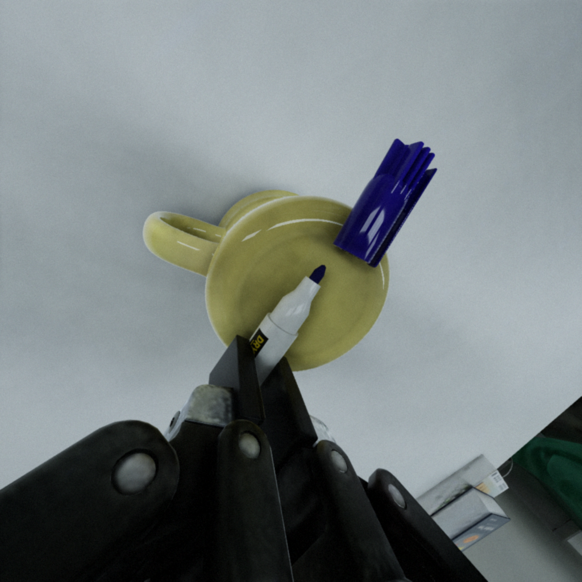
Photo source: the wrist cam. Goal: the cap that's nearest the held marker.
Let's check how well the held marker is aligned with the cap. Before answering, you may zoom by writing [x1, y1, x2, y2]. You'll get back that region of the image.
[250, 200, 380, 330]
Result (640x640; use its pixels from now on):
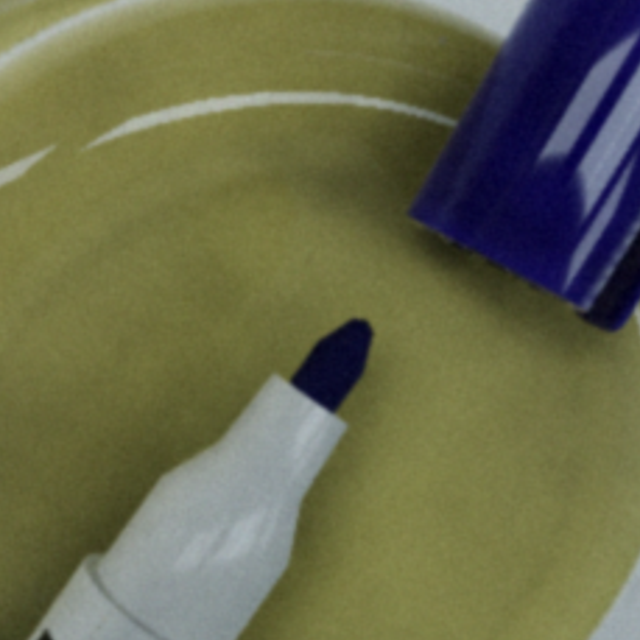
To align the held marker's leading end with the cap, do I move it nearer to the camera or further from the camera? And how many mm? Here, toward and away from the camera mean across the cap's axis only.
Unclear from this view: probably between 1 mm nearer and 22 mm further. A closer look or another angle would help.
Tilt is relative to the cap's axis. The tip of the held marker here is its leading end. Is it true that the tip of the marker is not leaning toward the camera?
Yes
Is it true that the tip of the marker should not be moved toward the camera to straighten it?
No
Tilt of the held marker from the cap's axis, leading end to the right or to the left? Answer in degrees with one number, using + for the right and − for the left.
5
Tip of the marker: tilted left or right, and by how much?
Right by 5°
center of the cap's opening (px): (493,264)
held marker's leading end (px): (366,320)
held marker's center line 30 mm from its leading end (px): (151,623)
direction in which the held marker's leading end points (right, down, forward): [0.57, -0.81, -0.12]
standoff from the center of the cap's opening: 8 mm
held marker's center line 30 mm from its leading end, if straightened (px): (193,625)
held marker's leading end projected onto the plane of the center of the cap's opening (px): (420,225)
